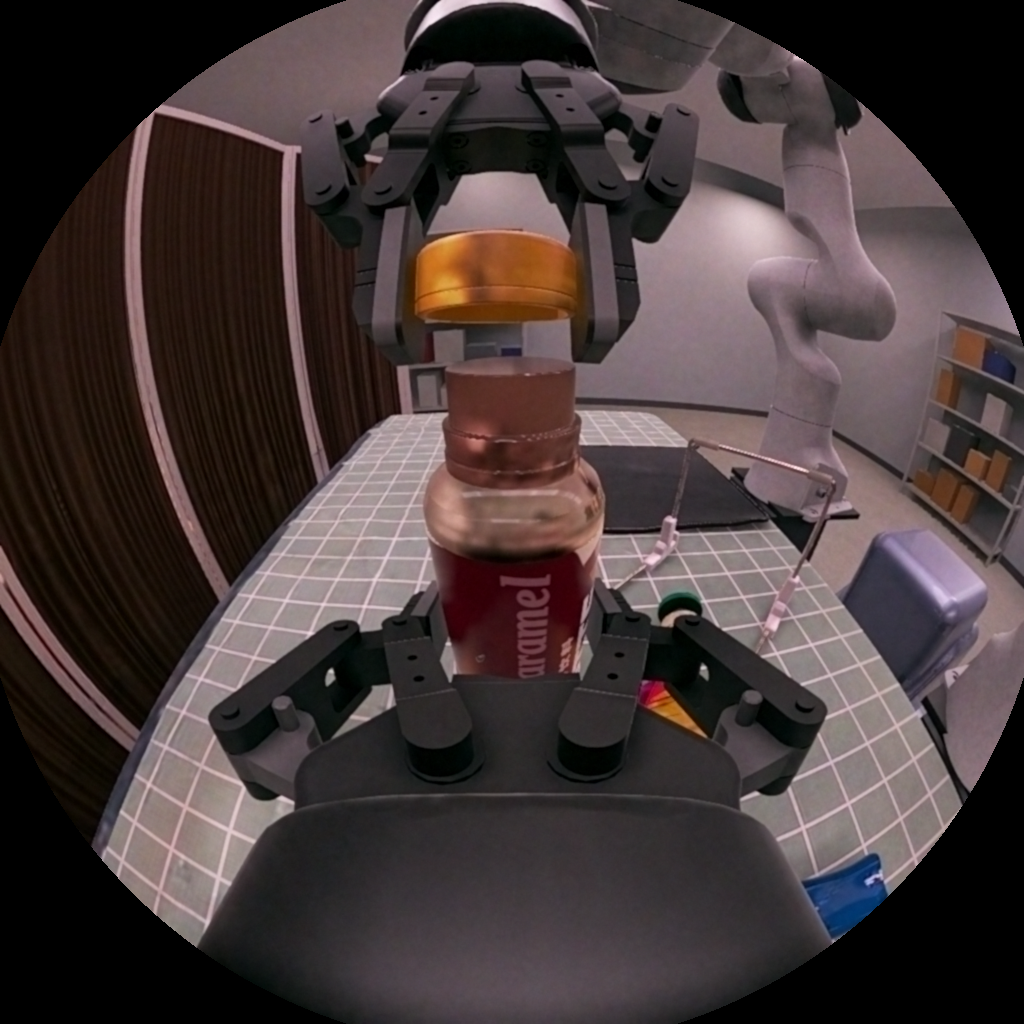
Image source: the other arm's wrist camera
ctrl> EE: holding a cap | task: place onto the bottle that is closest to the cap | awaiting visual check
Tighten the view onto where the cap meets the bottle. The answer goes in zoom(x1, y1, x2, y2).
zoom(380, 190, 660, 470)
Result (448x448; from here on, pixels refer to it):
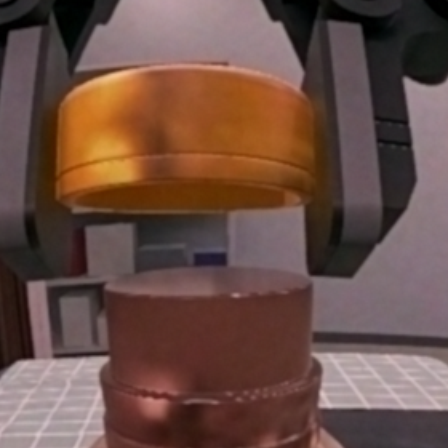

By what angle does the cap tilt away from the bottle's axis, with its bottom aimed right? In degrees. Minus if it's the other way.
-1

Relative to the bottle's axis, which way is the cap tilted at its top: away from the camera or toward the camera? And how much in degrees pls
Away, 8°

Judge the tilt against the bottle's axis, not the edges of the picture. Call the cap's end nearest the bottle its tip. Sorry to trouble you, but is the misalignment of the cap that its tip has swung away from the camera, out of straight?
No

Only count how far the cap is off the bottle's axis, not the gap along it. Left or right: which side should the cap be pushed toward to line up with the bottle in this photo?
right

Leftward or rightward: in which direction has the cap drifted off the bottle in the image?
Leftward
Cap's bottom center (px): (185, 199)
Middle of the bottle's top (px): (208, 277)
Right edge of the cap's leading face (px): (312, 202)
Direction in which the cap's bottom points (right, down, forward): [0.00, 0.92, 0.39]
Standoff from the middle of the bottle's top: 13.2 mm
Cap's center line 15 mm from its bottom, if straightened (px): (183, 107)
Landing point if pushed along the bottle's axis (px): (187, 280)
